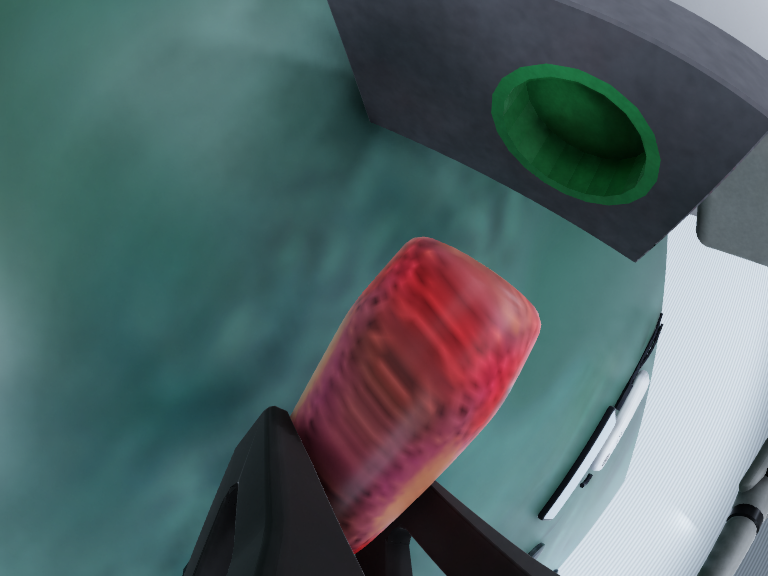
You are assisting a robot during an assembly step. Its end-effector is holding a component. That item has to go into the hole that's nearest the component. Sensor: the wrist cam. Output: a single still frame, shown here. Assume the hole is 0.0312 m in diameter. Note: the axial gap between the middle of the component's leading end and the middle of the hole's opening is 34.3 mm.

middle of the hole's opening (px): [571, 142]
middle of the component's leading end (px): [480, 275]
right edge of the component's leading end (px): [543, 317]
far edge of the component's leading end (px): [476, 283]
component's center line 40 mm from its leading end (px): [347, 463]
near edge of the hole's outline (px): [599, 92]
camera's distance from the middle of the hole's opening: 8.2 cm
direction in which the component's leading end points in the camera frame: [0.56, -0.83, -0.02]
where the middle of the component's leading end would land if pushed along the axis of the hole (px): [564, 136]
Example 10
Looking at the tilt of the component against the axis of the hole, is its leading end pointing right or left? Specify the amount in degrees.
right, 1°
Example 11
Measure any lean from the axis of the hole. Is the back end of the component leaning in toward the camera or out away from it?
away
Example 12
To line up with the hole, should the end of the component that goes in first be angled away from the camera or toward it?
away
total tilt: 8°
